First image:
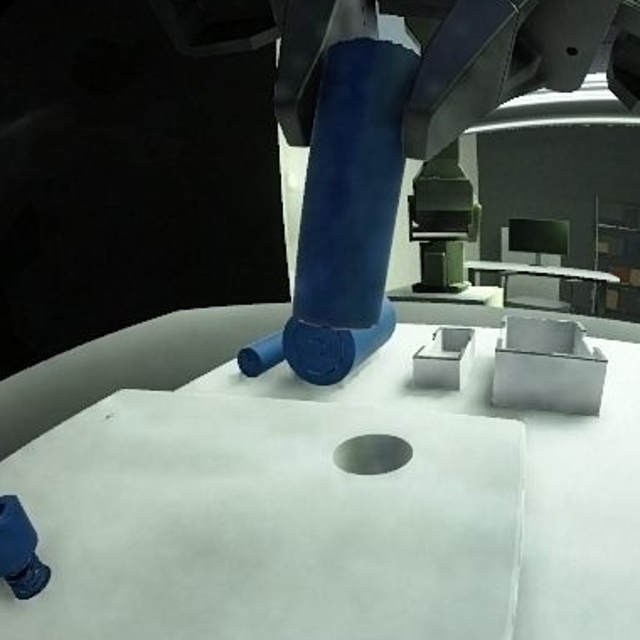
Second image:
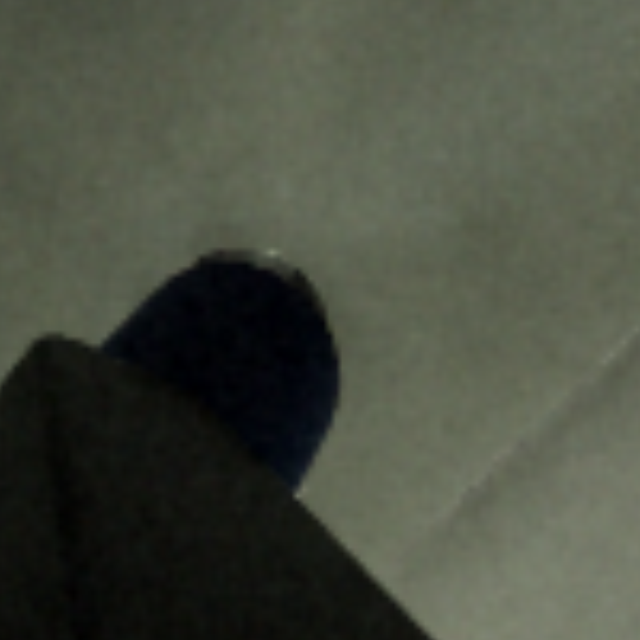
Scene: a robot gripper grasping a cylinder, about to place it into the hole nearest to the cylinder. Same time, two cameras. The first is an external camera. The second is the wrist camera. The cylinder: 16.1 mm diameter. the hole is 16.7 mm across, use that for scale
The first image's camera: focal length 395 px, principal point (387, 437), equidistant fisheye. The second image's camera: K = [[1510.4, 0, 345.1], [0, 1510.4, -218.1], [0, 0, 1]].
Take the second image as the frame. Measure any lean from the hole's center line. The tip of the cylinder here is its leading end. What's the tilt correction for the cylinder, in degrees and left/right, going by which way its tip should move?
9.3° left
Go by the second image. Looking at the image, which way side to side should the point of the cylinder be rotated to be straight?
Left
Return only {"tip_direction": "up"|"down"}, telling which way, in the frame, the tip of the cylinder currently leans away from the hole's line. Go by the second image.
{"tip_direction": "up"}
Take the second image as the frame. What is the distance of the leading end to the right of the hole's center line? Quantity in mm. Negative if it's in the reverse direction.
2.6
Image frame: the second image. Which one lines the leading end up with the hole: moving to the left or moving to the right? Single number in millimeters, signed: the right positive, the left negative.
-2.6
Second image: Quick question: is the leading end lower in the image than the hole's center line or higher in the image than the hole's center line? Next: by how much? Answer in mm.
higher, 4.1 mm
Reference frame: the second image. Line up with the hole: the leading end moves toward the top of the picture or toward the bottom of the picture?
down
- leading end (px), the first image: (336, 317)
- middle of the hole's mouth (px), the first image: (372, 452)
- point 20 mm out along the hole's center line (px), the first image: (365, 359)
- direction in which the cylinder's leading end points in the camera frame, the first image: [-0.15, 0.84, 0.53]
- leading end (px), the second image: (234, 369)
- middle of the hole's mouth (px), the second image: (239, 342)
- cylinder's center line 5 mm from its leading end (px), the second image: (214, 395)
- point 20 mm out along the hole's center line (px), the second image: (212, 398)
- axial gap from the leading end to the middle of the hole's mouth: 28.4 mm
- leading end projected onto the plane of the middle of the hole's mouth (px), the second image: (268, 296)
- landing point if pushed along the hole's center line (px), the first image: (349, 452)
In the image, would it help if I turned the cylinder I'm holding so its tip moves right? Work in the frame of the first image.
Yes
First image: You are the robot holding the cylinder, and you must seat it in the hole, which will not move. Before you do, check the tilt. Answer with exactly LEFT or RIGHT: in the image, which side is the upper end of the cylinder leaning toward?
RIGHT
